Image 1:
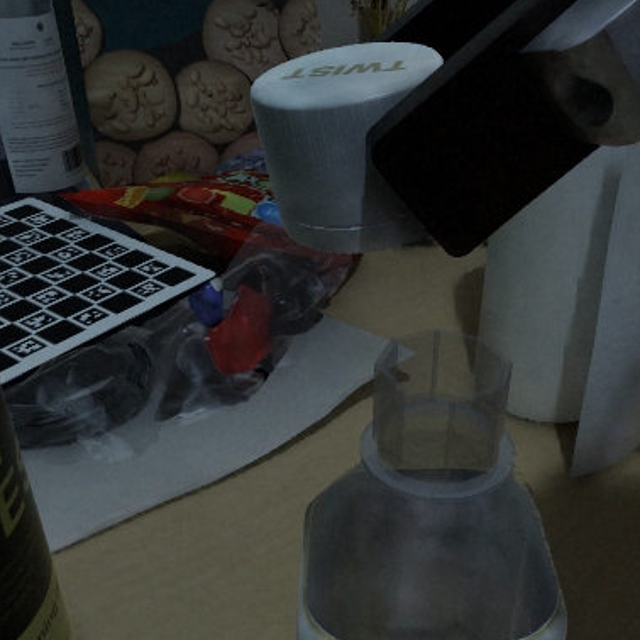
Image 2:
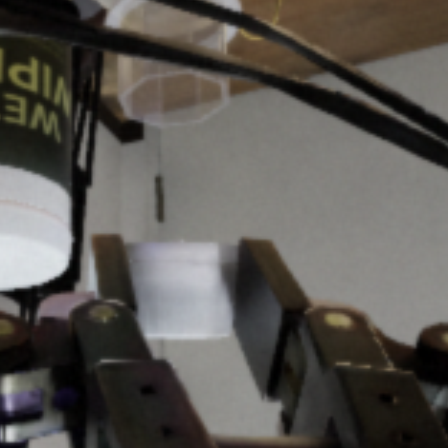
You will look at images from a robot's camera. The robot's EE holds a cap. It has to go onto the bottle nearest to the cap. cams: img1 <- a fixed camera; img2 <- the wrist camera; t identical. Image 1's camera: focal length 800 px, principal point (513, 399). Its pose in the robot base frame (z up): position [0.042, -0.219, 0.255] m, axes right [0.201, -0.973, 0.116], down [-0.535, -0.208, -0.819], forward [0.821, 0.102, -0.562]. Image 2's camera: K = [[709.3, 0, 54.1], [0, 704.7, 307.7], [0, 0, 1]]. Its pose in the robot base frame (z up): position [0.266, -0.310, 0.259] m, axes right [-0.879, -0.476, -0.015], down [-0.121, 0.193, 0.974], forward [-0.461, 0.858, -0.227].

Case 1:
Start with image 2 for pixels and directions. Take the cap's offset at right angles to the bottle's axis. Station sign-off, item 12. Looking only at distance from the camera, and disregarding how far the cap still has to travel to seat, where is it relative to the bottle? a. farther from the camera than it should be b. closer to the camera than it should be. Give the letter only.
a
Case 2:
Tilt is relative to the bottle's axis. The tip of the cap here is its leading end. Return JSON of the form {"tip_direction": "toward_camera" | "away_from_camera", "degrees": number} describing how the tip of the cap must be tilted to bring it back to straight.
{"tip_direction": "away_from_camera", "degrees": 14}
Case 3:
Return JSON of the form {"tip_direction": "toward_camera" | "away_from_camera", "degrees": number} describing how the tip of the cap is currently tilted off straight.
{"tip_direction": "toward_camera", "degrees": 14}
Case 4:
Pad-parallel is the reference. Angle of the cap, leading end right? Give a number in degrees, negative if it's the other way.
-1
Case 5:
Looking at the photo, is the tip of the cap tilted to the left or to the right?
To the right.
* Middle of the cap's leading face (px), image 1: (379, 205)
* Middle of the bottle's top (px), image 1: (444, 363)
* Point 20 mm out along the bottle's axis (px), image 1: (452, 269)
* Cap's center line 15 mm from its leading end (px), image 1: (358, 114)
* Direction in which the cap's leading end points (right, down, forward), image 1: [0.11, 0.77, 0.62]
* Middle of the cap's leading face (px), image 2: (170, 247)
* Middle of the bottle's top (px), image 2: (174, 100)
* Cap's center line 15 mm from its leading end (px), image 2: (170, 307)
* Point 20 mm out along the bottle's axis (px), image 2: (176, 178)
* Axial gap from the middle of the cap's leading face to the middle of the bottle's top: 32 mm
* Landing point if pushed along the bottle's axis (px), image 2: (168, 127)
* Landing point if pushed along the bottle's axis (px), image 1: (375, 369)
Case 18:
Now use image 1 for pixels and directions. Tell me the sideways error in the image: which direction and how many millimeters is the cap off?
Left, 13 mm
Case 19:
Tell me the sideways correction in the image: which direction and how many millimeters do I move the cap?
Right, 13 mm
